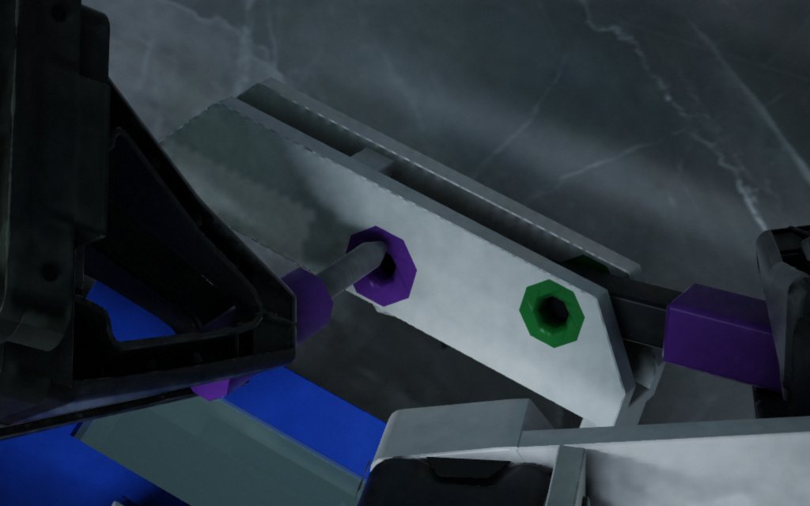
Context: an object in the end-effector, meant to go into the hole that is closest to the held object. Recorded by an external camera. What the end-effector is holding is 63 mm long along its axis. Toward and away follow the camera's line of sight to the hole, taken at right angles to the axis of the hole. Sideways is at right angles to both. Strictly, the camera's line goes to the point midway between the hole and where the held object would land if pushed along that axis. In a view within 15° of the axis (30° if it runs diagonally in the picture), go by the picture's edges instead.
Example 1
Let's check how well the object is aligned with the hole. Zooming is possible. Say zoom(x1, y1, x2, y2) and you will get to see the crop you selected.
zoom(300, 170, 440, 310)
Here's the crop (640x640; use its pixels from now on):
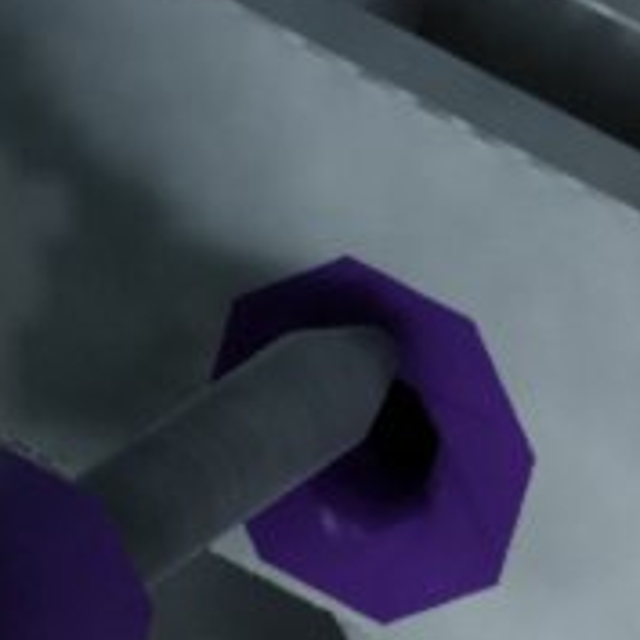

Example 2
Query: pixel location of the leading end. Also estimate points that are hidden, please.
(380, 349)

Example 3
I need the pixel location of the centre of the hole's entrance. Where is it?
(365, 441)

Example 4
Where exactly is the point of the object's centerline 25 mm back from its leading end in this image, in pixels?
(71, 559)

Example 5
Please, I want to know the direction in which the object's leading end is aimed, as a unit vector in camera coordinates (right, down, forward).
[0.55, -0.38, 0.75]

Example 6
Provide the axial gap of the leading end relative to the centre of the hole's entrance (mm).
1.1 mm

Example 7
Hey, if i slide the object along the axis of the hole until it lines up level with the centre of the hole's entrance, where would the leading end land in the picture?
(392, 342)

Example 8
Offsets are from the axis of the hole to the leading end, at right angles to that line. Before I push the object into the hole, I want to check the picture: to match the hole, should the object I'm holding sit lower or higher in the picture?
lower

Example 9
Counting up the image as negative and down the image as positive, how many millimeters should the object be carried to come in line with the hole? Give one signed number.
+3.3 mm

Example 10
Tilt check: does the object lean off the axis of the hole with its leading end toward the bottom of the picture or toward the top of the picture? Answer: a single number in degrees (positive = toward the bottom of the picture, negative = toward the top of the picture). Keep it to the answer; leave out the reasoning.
-2

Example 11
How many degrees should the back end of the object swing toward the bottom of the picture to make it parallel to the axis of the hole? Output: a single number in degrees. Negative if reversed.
-2

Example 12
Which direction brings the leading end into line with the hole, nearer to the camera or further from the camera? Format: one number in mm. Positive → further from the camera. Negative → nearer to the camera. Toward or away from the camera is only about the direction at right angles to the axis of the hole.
4.3

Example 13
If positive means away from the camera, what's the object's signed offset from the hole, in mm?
-4.3 mm

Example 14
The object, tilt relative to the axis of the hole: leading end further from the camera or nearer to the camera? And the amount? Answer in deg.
Nearer, 6°

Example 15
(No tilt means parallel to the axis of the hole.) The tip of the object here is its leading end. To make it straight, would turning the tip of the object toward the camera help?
No
